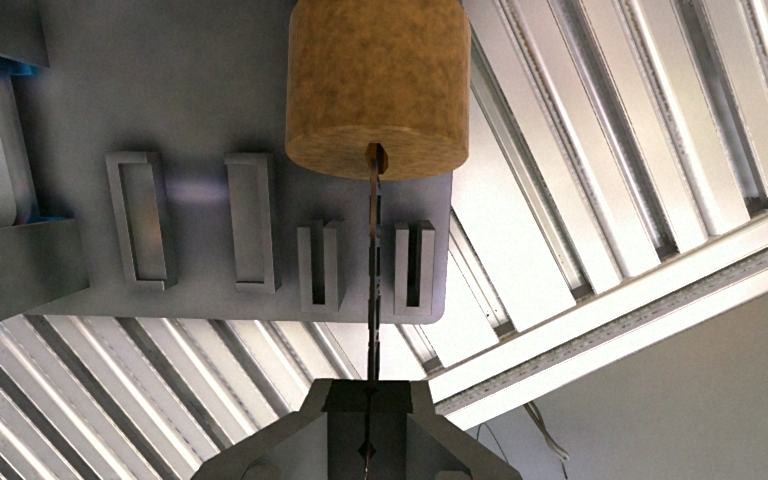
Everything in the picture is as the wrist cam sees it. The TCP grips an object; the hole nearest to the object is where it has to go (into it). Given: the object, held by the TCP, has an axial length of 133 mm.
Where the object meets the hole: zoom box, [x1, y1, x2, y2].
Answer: [200, 90, 550, 440]
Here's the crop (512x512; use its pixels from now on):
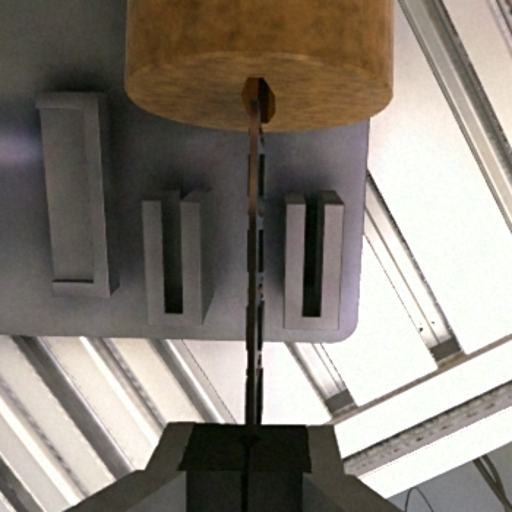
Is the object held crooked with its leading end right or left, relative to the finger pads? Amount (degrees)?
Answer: 0 deg
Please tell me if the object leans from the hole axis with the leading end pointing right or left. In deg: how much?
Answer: 1 deg left
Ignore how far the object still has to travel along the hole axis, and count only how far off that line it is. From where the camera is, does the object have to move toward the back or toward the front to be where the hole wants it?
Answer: front
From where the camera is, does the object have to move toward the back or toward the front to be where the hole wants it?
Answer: front
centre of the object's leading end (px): (258, 122)
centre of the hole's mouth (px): (259, 104)
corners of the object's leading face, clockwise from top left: (250, 100), (258, 100), (264, 138), (258, 138)
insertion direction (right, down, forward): [0.02, -1.00, 0.03]
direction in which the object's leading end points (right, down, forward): [0.01, -1.00, 0.05]
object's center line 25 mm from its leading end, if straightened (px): (255, 240)
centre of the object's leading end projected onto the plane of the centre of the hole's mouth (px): (258, 107)
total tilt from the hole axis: 2 deg
